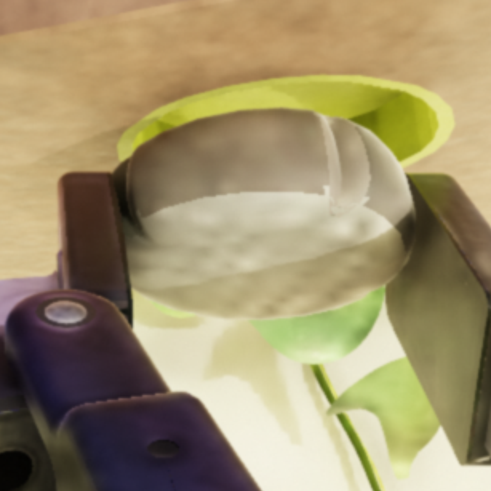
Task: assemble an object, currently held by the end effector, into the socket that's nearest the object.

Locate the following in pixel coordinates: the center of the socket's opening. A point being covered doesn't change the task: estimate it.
(282, 142)
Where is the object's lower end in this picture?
(247, 171)
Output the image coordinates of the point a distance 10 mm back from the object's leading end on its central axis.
(254, 234)
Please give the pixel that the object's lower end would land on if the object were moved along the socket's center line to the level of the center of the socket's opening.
(244, 136)
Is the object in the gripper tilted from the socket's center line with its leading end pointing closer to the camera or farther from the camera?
farther
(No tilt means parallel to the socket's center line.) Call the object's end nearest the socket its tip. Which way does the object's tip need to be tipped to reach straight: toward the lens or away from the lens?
Toward the lens, by 11.6°.
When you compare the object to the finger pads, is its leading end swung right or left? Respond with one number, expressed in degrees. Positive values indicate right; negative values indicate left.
0.2
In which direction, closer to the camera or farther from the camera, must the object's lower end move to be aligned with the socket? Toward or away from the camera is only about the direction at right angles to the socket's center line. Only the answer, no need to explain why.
farther
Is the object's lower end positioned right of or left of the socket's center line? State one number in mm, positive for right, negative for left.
-5.1
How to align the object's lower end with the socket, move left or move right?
right
